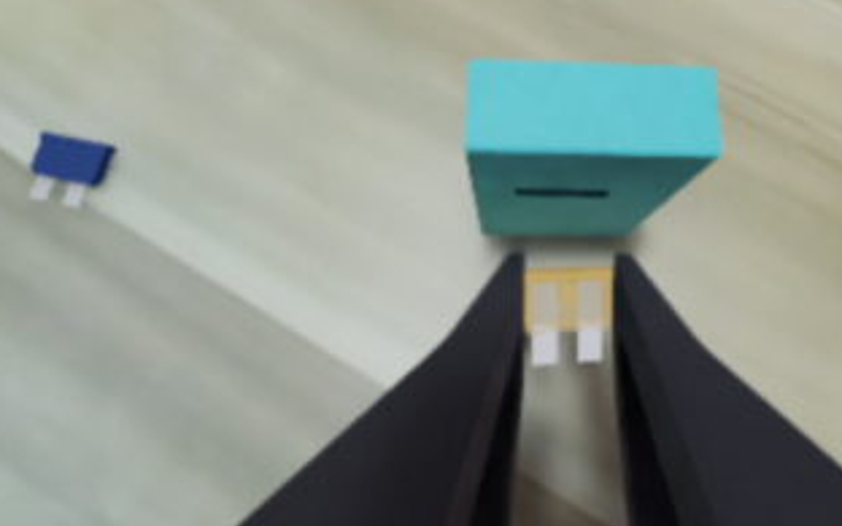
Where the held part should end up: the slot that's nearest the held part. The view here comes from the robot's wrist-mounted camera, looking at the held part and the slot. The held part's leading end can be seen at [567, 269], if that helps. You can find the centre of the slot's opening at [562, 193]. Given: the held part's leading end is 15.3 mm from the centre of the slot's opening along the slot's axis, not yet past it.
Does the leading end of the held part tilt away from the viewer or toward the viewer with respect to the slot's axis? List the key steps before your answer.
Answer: If it were straight, the held part would be seen about 83° from end-on
It's seen about 101° from end-on
Its rear end leans 101 - 83 = 18° away from the viewer, so its leading end points toward the viewer
=> Toward

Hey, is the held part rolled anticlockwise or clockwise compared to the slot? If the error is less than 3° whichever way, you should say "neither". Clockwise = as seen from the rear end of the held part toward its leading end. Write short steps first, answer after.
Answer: Across its leading end, its midline runs from [521, 271] to [612, 267]
Matched to the slot, that would run from [520, 269] to [615, 269]
So it's rolled about 9° clockwise
=> Clockwise

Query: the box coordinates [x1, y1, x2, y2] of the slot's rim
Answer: [514, 189, 612, 197]

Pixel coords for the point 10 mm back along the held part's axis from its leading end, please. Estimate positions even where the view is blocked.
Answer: [567, 321]

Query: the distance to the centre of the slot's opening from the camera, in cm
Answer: 11.6 cm

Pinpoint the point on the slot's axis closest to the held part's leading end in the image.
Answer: [563, 269]

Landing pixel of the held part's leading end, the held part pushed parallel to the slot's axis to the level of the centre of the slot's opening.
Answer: [567, 192]

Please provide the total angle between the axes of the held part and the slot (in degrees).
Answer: 17
